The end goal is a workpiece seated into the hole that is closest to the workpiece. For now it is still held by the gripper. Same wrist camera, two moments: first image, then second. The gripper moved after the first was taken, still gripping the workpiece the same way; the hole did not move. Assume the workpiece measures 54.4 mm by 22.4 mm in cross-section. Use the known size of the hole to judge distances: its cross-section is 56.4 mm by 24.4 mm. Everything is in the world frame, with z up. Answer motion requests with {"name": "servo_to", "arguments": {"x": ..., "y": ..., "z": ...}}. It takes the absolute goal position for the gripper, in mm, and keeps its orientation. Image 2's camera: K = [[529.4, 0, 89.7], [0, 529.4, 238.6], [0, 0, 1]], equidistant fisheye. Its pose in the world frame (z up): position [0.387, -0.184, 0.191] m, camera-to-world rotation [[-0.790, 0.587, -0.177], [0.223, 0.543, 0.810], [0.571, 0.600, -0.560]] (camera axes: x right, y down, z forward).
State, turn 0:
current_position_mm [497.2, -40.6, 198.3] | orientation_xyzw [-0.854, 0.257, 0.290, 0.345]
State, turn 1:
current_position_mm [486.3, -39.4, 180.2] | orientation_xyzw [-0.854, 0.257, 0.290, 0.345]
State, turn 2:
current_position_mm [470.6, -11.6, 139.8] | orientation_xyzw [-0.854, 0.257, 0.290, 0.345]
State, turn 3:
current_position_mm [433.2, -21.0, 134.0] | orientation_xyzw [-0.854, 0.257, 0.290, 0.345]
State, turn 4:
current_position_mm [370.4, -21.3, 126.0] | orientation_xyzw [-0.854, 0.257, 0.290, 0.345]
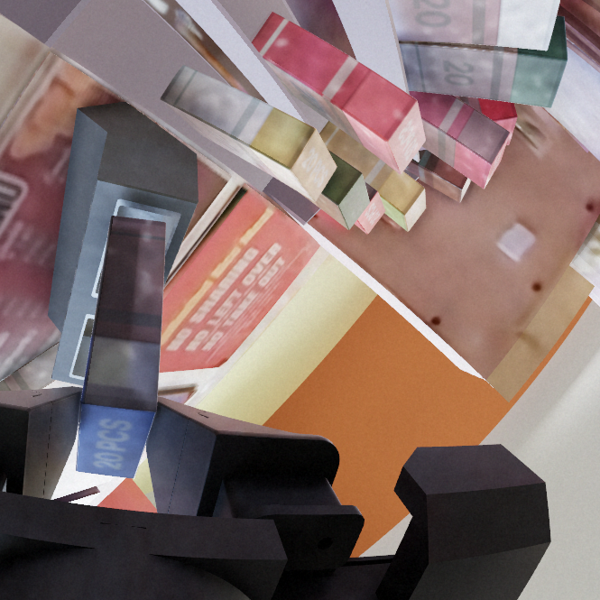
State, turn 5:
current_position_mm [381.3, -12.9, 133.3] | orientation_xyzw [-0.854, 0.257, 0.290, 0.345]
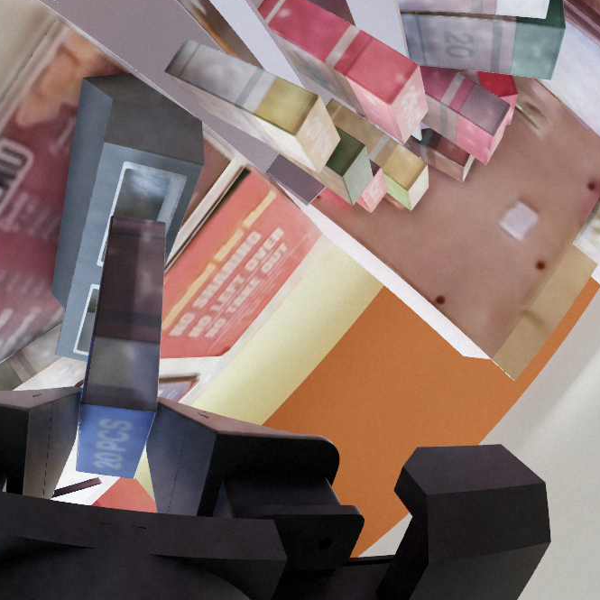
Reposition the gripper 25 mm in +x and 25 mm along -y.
{"name": "servo_to", "arguments": {"x": 406.3, "y": -37.9, "z": 133.3}}
